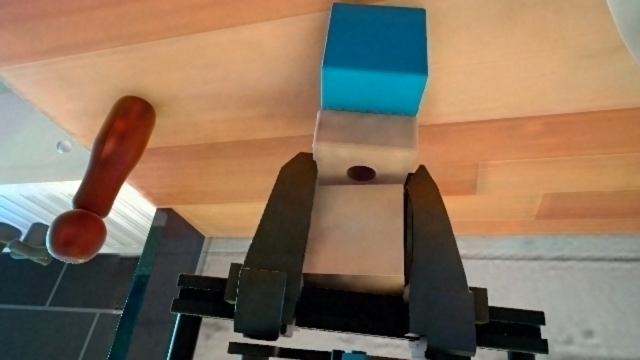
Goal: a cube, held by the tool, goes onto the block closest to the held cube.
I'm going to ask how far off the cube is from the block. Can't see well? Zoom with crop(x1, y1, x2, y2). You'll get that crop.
crop(240, 120, 470, 350)
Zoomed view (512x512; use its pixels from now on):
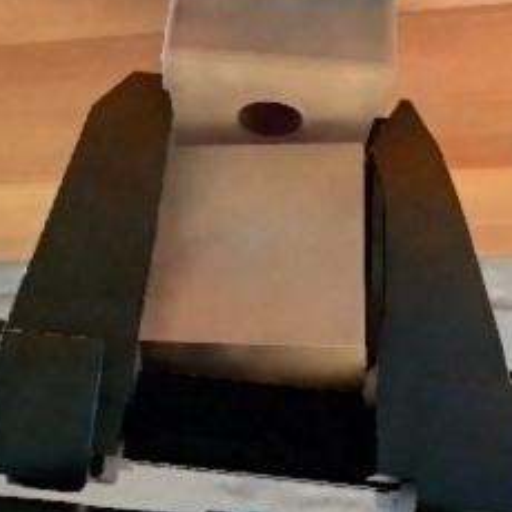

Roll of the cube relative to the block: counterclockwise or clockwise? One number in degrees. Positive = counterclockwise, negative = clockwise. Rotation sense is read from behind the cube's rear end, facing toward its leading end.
11

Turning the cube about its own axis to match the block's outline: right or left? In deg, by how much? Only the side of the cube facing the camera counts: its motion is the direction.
11° right

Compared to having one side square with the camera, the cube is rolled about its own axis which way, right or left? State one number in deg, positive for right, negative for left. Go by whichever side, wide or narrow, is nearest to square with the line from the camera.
-9

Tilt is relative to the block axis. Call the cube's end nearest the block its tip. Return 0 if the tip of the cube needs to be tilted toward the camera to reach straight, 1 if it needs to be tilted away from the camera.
0

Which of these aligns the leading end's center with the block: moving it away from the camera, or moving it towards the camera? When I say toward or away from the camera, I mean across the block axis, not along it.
Towards

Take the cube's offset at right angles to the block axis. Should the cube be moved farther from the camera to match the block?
No
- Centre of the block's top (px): (270, 124)
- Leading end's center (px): (263, 201)
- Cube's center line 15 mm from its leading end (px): (257, 293)
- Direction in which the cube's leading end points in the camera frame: [0.12, -0.80, 0.58]
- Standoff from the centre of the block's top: 5.8 mm
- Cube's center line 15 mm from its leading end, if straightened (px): (256, 296)
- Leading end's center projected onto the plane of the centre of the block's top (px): (266, 166)
